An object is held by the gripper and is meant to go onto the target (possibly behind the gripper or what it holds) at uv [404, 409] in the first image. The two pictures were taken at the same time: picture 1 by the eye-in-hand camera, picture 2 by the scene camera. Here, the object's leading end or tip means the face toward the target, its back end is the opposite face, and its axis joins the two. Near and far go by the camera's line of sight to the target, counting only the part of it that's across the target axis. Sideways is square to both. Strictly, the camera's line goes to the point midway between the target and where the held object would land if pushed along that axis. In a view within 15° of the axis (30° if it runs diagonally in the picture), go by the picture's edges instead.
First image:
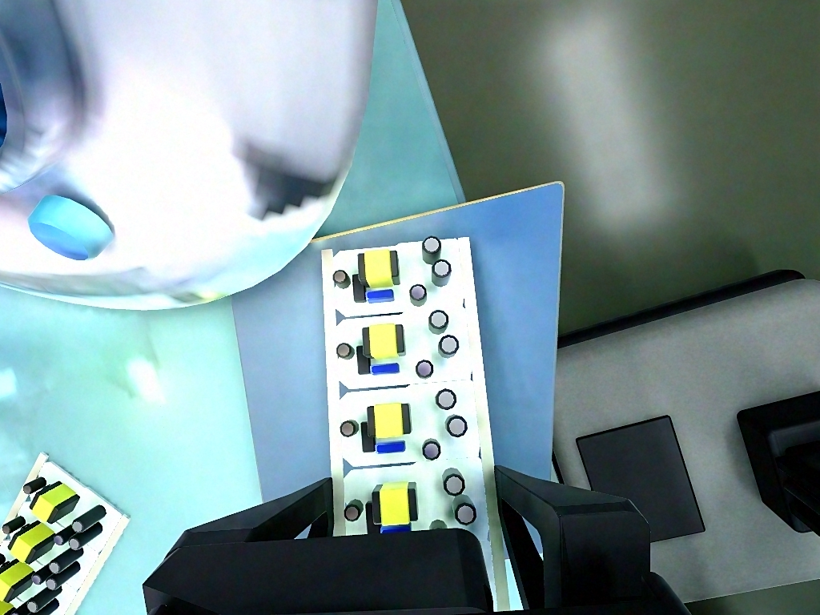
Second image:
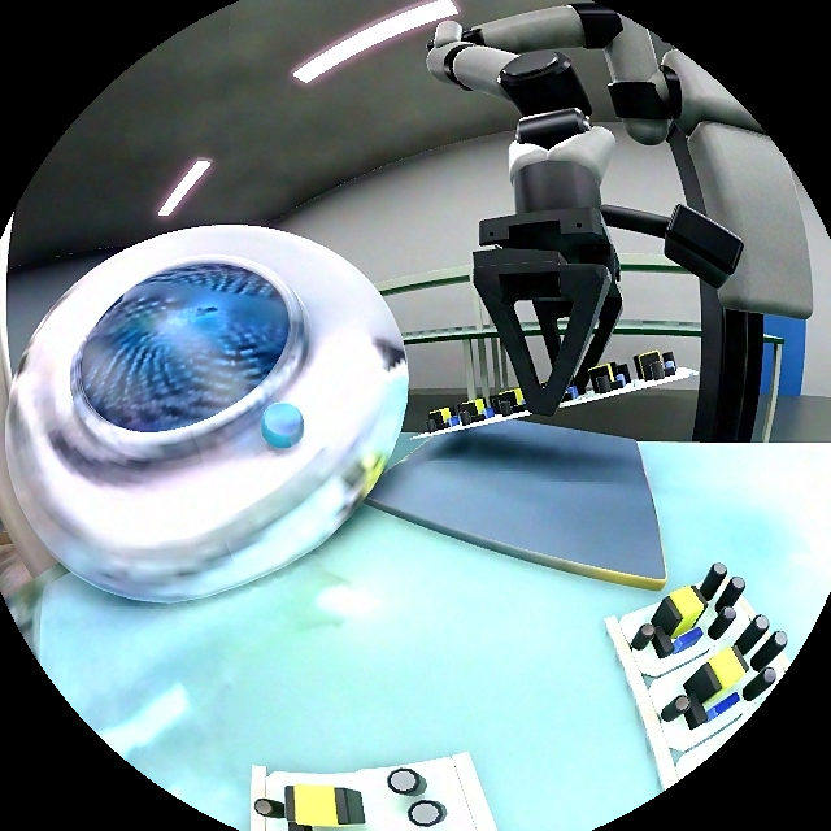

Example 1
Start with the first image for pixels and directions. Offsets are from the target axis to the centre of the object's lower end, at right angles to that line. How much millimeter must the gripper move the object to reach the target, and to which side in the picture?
12.8 mm to the left
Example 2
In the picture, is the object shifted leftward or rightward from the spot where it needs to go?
It's shifted rightward.
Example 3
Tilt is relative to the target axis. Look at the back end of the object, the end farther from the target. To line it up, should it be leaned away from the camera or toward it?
Away
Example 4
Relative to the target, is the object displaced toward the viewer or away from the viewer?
Away from the viewer
